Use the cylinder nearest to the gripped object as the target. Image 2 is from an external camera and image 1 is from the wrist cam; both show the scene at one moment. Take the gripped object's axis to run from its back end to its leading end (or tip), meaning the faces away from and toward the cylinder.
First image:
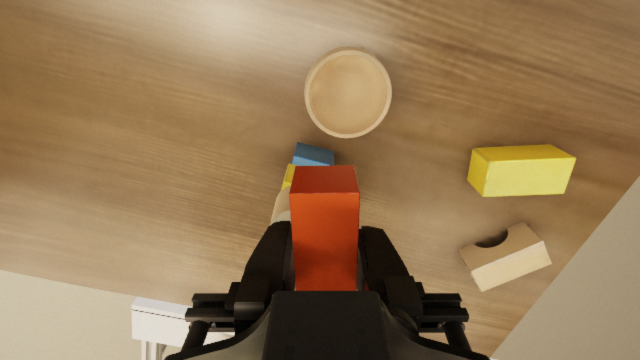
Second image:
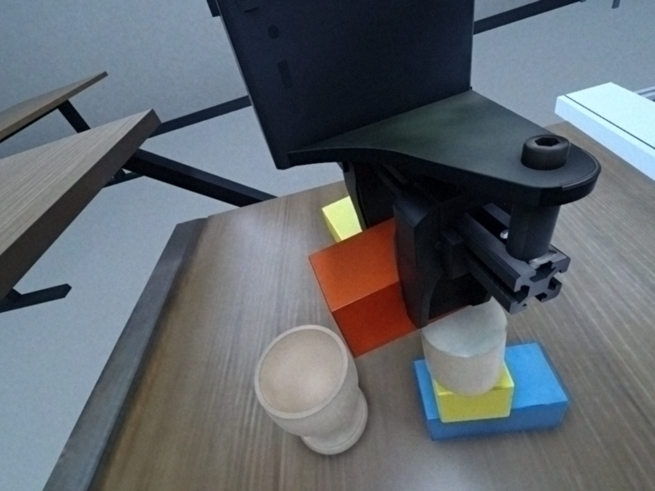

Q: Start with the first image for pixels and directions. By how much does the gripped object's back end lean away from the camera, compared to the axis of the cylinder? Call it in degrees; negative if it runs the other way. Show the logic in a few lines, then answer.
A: If it were straight, the gripped object would be seen about 34° from end-on
It's seen about 32° from end-on
Its back end leans 34 - 32 = 2° closer to the camera, so its leading end points farther from the camera
Final answer: -2
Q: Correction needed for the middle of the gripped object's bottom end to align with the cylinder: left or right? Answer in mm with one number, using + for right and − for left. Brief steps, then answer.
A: Leading end at [325, 217], cylinder at [295, 232]
Gap along the axis ≈ 1.6 mm
Pushed straight on, it lands at [325, 216]
Its miss has a component of 28.6 px right
Scale that way ≈ 1.83 px/mm
Offset = 28.6 / 1.83 = 15.6 mm
Final answer: -15.6
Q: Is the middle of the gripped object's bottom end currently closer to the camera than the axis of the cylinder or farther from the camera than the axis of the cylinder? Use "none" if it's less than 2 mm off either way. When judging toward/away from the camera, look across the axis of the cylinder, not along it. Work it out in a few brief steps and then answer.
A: The first image: leading end at [325, 217], cylinder at [295, 232]
The second image: leading end at [411, 296], cylinder at [460, 318]
Let g be the gap along the axis, d the offset away from the first image's camera, and s the offset to the right in the first image
s ≈ 15.7 mm
In the first image it looks -9.6 mm out along the axis: 0.6 g + 0.8 d - 0.06 s = -9.6
In the second image it looks -17.8 mm across the axis (right is positive): 0.89 d - 0.45 s = -17.8
Solving: g = 1.7 mm, d = -12.1 mm
Final answer: Closer
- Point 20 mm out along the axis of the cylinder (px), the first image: [292, 257]
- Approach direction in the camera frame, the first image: [0.01, -0.45, 0.89]
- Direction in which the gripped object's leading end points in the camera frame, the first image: [0.00, -0.42, 0.91]
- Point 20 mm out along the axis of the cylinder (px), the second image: [459, 283]
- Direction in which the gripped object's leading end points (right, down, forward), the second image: [0.30, 0.71, 0.64]
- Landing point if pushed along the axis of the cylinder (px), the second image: [411, 298]
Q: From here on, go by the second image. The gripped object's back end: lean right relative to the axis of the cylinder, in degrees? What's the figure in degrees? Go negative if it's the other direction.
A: -1
